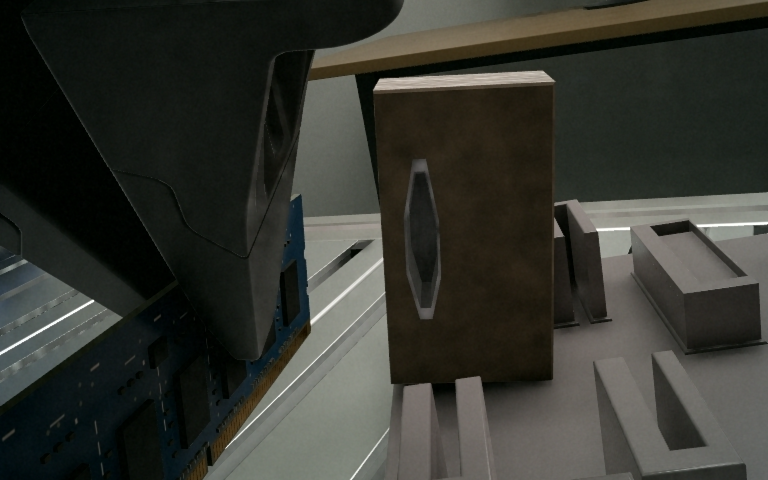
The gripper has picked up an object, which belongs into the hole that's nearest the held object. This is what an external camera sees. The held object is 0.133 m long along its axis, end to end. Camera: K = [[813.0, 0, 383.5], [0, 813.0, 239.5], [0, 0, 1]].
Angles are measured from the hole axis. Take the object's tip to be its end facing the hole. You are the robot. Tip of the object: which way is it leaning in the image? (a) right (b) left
a
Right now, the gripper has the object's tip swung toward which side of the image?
Right
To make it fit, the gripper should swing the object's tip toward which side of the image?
Left
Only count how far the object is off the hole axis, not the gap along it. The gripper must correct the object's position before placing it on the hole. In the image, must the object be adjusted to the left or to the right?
To the right
